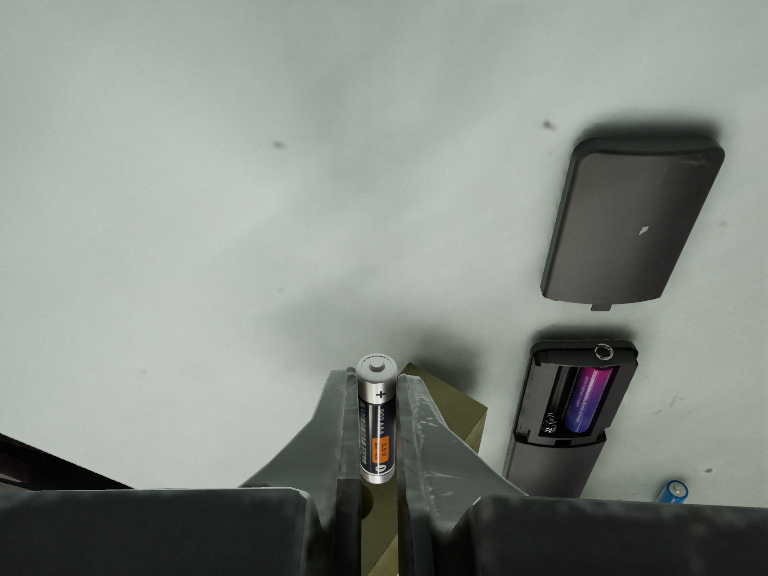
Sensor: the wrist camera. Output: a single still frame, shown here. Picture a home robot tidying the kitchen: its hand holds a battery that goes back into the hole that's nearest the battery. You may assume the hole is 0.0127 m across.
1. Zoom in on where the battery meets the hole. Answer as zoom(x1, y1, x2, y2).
zoom(290, 350, 500, 560)
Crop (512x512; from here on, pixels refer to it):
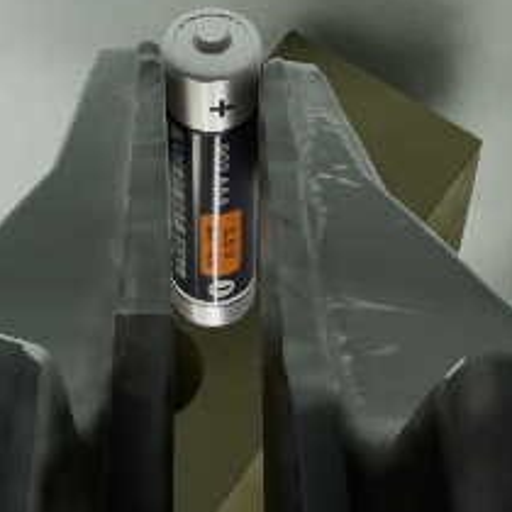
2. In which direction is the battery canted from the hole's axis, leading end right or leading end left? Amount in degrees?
Left, 2 degrees
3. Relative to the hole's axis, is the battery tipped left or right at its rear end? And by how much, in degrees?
Right, 2 degrees
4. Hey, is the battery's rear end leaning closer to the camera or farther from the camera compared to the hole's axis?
Farther
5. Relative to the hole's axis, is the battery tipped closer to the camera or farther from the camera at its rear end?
Farther
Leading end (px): (213, 292)
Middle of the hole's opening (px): (155, 370)
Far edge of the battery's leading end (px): (209, 256)
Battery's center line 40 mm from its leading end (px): (211, 58)
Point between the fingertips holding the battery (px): (212, 49)
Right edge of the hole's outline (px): (204, 365)
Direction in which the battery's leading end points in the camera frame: [0.00, 0.79, 0.61]
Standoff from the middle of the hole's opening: 0.021 m
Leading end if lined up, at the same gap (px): (147, 294)
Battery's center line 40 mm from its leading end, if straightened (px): (205, 101)
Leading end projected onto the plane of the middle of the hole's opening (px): (216, 367)
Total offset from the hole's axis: 0.008 m
